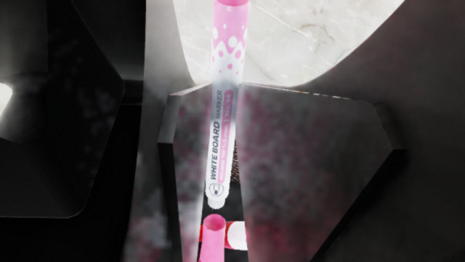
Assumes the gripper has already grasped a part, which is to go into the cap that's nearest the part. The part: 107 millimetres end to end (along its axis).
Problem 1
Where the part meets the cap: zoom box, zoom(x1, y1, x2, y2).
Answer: zoom(150, 160, 250, 260)
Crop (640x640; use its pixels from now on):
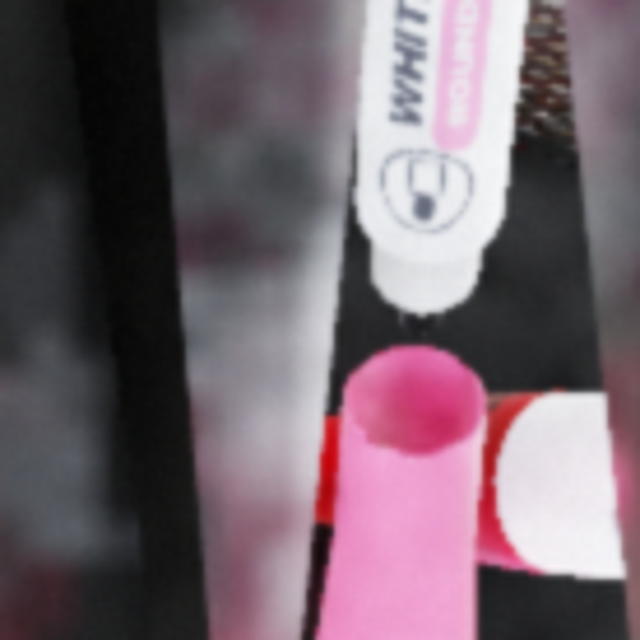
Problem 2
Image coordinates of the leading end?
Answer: (419, 333)
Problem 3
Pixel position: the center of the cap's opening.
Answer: (415, 399)
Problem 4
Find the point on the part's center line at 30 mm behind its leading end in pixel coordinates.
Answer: (441, 57)
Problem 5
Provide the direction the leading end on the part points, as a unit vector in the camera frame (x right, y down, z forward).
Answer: [-0.08, 0.73, 0.68]
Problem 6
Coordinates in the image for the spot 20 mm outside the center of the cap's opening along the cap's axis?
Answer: (430, 199)
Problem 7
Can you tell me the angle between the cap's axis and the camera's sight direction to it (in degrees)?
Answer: 41°
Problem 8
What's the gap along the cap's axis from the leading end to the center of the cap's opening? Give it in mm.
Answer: 6.9 mm
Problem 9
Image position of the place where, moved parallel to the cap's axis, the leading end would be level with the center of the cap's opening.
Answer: (414, 399)
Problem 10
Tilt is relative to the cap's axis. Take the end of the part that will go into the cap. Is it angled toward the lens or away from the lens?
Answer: Away from the lens
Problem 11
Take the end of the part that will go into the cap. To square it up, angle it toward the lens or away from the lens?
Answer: Toward the lens
